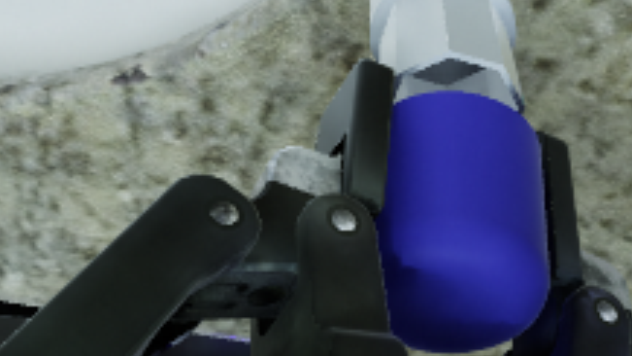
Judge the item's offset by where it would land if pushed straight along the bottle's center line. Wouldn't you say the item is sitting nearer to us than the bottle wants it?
No

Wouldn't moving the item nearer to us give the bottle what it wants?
Yes

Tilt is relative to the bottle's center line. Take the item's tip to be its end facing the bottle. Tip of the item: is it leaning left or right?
Right.

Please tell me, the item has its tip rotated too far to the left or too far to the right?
Too far to the right.

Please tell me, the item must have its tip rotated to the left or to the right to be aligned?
To the left.

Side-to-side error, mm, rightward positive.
-2 mm

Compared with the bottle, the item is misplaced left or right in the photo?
Left

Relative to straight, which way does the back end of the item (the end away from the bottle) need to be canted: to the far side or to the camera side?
Camera side
